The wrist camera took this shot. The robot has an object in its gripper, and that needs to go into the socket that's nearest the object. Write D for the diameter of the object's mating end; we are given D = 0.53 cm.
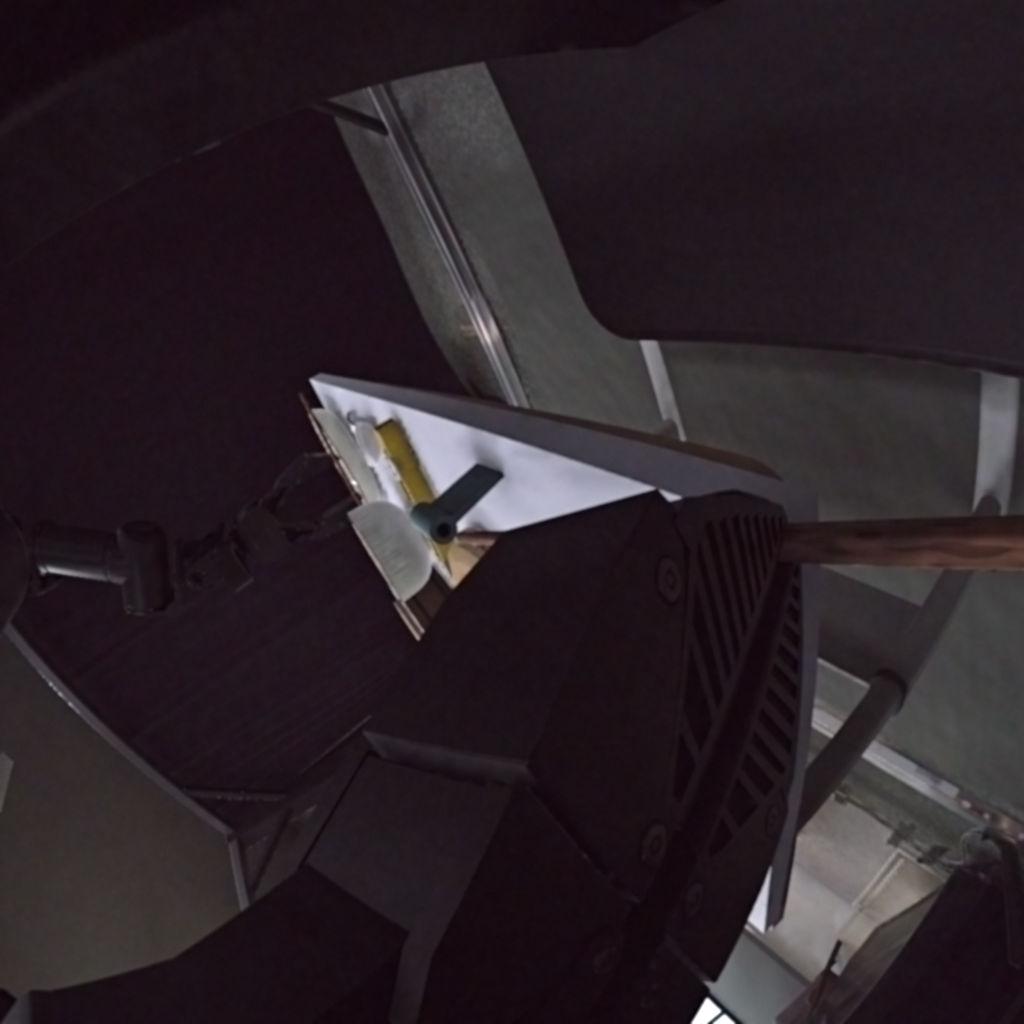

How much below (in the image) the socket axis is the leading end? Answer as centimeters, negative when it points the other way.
-0.57
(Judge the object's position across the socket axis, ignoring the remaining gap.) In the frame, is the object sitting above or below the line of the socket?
Above
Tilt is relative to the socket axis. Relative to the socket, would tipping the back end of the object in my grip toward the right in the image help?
No
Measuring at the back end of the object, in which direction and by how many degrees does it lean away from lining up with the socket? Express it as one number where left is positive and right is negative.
-2°
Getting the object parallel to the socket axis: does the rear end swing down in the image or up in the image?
Down
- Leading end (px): [460, 536]
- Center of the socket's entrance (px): [443, 530]
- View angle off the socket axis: 25°
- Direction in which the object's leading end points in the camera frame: [-0.48, 0.03, 0.88]
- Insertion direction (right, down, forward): [-0.46, -0.22, 0.86]
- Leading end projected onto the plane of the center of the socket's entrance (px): [436, 519]
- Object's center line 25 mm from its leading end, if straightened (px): [485, 554]
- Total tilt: 15°
